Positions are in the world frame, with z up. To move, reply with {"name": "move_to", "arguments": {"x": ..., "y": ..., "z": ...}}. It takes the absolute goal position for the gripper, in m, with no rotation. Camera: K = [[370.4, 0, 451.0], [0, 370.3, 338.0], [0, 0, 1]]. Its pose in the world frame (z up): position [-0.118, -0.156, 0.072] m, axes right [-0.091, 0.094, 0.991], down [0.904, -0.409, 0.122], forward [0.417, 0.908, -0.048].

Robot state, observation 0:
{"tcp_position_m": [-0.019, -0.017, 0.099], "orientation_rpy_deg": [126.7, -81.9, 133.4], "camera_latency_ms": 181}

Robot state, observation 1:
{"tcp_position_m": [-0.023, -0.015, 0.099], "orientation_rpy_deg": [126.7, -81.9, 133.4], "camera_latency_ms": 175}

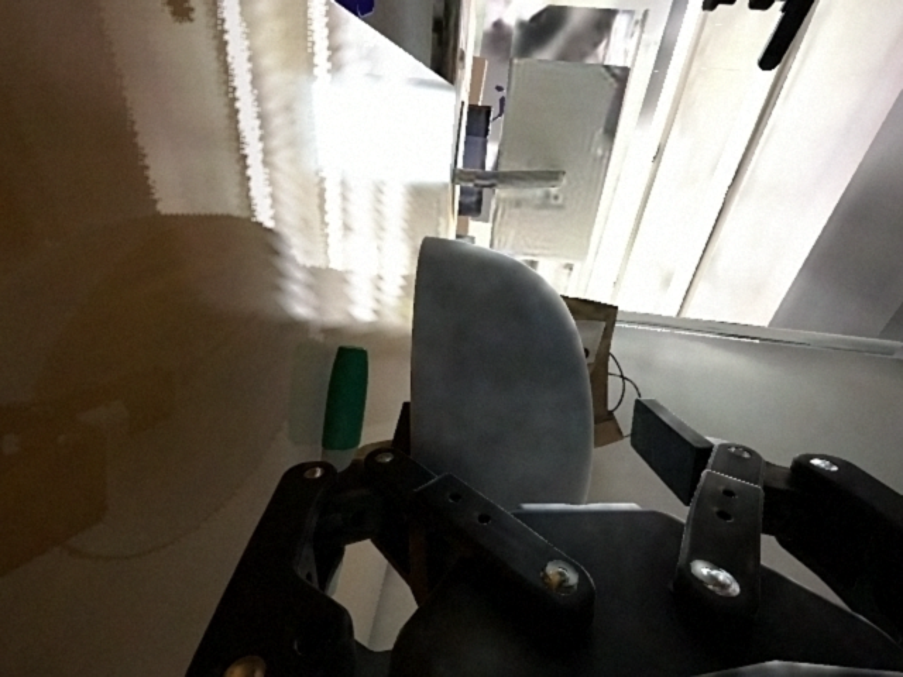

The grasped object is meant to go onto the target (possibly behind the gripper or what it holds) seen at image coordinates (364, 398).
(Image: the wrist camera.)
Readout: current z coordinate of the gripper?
0.099 m

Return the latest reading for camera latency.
175 ms

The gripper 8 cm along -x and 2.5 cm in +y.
{"name": "move_to", "arguments": {"x": -0.103, "y": 0.010, "z": 0.099}}
